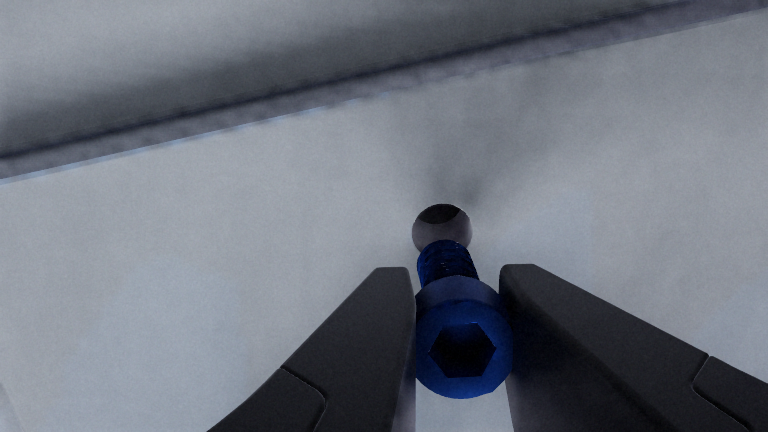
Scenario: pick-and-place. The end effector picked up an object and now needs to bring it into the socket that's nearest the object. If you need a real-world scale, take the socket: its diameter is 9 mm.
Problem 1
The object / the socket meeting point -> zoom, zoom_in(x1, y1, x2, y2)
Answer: zoom_in(330, 160, 570, 400)
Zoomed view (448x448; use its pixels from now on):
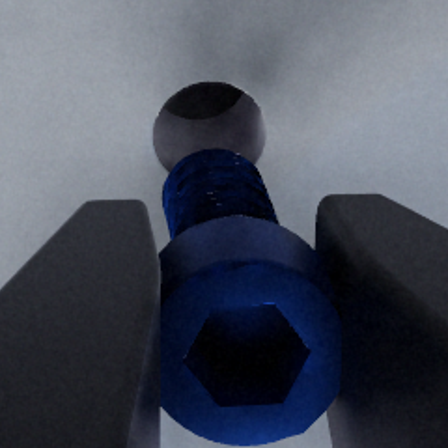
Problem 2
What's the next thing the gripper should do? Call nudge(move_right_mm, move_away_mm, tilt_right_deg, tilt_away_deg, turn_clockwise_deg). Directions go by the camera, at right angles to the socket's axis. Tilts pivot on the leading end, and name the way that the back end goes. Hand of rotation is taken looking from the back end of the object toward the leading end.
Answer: nudge(0.5, -1.6, -1, 5, 0)
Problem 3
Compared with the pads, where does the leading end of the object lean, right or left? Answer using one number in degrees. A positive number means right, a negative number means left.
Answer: 2
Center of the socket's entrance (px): (209,135)
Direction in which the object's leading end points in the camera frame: [-0.01, -0.29, 0.96]
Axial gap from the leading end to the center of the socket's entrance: 8 mm
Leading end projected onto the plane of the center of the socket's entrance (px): (206,153)
